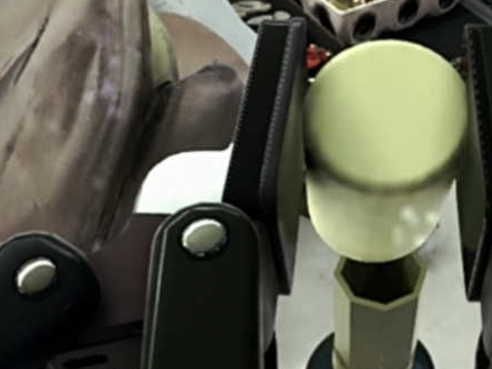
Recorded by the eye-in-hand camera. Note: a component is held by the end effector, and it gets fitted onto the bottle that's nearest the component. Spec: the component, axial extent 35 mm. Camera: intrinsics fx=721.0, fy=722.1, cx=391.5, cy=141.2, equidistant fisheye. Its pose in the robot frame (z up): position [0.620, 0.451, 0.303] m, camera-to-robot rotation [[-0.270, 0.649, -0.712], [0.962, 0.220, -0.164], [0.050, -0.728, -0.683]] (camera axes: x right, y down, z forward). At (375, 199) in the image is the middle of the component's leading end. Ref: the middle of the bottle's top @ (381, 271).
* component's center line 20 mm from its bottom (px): (379, 155)
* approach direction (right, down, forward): [-0.05, 0.73, 0.68]
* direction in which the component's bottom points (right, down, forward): [-0.05, 0.42, 0.90]
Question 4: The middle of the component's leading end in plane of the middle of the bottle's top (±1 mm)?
no
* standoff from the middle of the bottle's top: 28.3 mm
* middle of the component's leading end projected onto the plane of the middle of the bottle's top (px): (371, 287)
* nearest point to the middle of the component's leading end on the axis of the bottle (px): (387, 182)
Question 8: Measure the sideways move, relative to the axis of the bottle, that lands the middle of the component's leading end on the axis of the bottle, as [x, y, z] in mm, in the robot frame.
[-5.0, 0.9, 0.0]
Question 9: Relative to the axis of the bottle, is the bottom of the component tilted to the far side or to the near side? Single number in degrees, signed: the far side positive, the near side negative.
22
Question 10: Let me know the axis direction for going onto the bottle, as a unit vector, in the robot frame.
[0.00, 0.00, -1.00]
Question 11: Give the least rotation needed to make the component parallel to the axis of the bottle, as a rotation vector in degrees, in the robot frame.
[6, -21, 0]
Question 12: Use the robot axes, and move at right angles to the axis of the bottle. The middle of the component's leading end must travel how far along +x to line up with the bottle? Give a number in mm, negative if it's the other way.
-5.0
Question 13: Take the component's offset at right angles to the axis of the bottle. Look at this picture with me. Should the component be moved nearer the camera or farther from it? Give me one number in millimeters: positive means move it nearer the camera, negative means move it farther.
-4.6 mm
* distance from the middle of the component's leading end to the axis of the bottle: 5.0 mm
